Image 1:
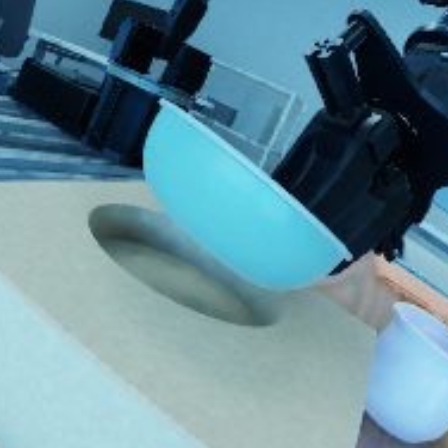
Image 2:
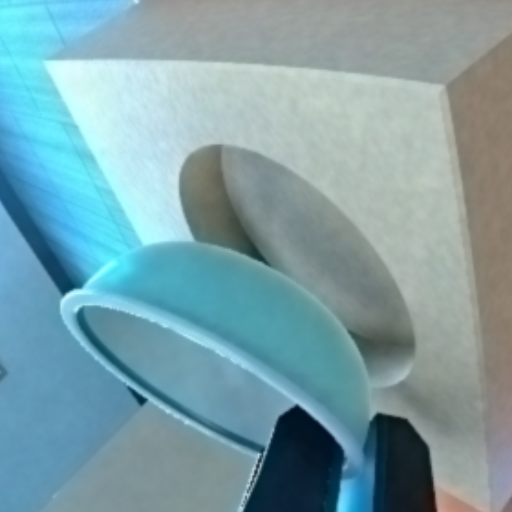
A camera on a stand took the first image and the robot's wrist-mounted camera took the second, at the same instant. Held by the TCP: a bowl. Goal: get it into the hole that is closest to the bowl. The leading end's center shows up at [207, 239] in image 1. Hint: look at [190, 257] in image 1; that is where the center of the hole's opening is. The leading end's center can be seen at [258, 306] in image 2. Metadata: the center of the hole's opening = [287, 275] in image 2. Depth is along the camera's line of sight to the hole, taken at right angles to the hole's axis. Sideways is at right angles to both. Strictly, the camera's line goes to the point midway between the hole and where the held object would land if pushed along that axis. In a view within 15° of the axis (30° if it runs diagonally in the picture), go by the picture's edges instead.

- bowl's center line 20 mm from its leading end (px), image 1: [250, 186]
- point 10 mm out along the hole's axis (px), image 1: [205, 229]
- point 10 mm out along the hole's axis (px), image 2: [256, 304]
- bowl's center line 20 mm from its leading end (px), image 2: [214, 382]
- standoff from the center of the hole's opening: 9 mm
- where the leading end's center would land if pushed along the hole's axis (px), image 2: [283, 281]
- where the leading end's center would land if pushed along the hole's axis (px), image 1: [194, 263]

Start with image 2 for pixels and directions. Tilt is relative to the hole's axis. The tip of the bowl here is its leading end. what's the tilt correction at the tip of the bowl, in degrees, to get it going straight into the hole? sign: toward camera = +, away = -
+2°

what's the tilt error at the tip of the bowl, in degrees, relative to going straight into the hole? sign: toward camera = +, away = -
-2°

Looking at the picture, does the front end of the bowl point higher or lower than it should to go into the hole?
higher

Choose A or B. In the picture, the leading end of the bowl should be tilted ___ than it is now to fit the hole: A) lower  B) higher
A

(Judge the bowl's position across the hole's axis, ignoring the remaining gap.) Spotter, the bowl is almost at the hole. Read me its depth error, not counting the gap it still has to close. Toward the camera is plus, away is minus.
-3 mm

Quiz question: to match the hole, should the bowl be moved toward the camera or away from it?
Toward it
